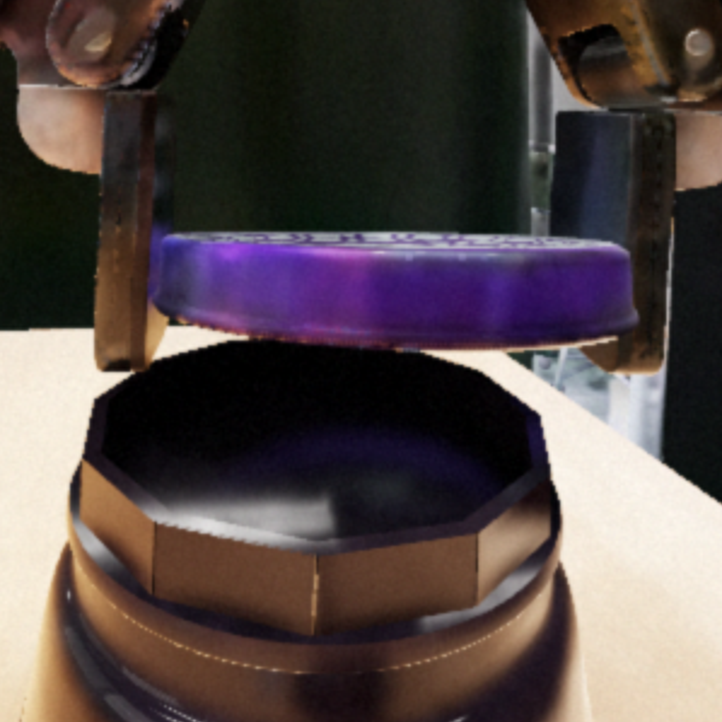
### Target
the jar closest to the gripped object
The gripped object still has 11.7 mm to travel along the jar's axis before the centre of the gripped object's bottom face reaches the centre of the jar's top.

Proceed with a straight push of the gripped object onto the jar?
No. Tilt the gripped object's upper end 7.4° toward the camera, pivoting on its leading end. Shift the gripped object 9.2 mm left and 9.3 mm toward the camera. Then push it straight on.
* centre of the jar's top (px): (316, 405)
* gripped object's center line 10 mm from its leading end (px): (385, 235)
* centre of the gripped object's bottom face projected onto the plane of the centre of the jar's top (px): (382, 382)
